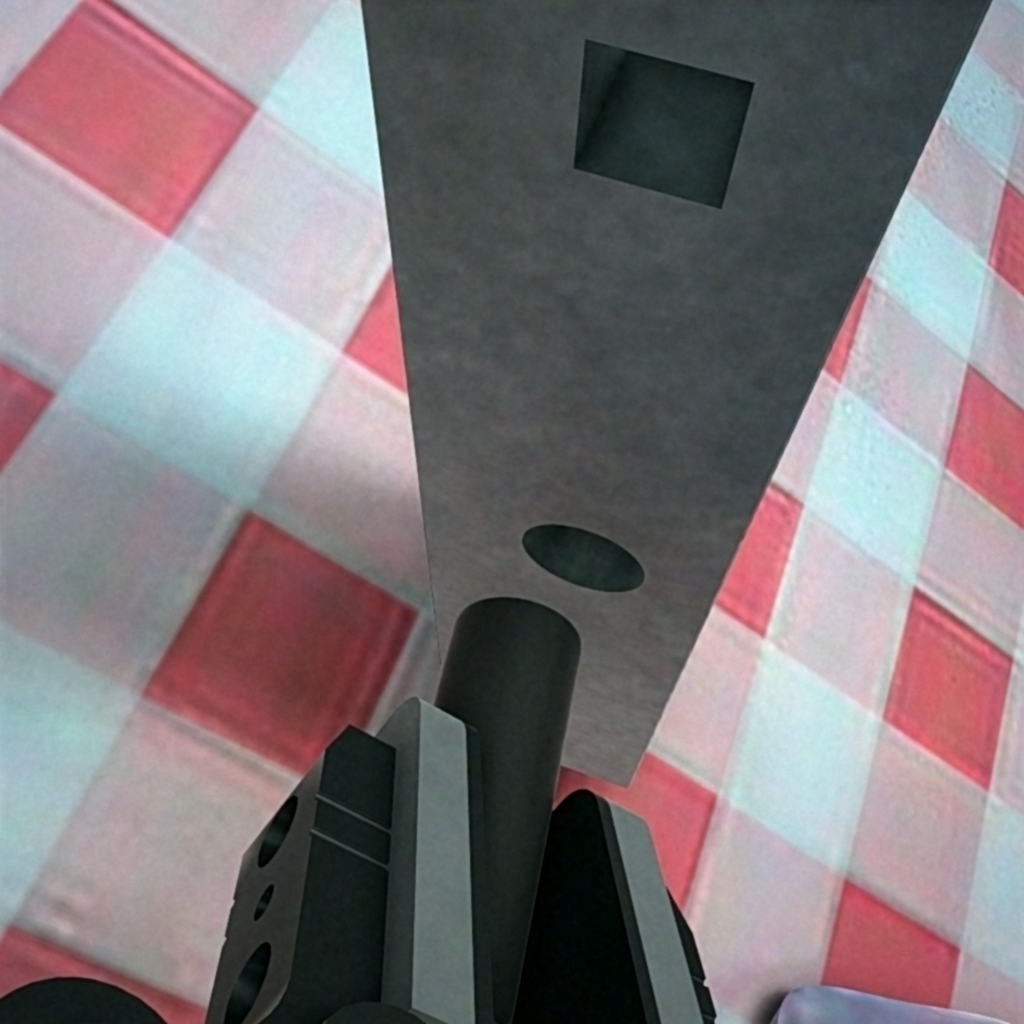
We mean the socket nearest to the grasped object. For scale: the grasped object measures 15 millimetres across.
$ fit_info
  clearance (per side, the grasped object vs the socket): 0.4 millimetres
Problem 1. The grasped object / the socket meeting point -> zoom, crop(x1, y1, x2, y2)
crop(340, 400, 860, 920)
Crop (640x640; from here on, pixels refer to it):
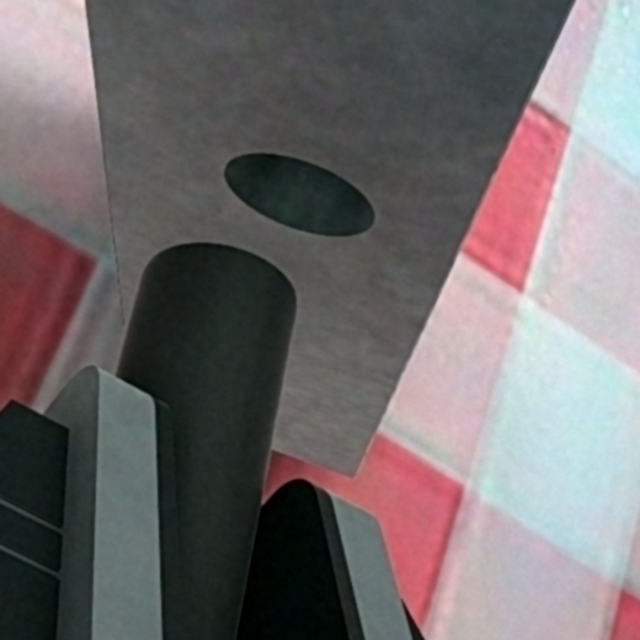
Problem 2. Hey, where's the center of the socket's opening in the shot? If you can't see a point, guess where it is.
(298, 196)
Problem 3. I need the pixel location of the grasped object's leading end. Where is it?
(218, 293)
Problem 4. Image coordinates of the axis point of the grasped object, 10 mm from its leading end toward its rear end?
(198, 383)
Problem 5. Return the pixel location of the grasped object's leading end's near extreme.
(232, 245)
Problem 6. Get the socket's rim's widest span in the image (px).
158
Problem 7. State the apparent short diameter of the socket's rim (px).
67
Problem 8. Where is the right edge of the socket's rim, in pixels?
(373, 224)
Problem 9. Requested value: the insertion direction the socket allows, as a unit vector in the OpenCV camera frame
[0.34, -0.83, 0.44]
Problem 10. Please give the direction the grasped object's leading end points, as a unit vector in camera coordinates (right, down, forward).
[0.18, -0.72, 0.67]
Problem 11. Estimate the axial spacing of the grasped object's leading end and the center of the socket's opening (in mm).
14.1
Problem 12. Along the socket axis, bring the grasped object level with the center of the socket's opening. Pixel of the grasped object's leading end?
(267, 166)
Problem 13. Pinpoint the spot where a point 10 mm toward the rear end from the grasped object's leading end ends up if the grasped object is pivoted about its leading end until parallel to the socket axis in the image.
(181, 391)
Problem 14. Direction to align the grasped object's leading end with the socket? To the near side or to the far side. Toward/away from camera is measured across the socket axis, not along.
far side
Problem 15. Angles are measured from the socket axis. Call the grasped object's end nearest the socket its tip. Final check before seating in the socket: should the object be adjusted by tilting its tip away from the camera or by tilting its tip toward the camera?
It should be adjusted by tilting its tip 16° toward the camera.
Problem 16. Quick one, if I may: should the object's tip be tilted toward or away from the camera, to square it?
Toward
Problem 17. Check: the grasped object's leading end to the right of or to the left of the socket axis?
left
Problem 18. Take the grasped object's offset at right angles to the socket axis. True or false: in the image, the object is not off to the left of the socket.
False
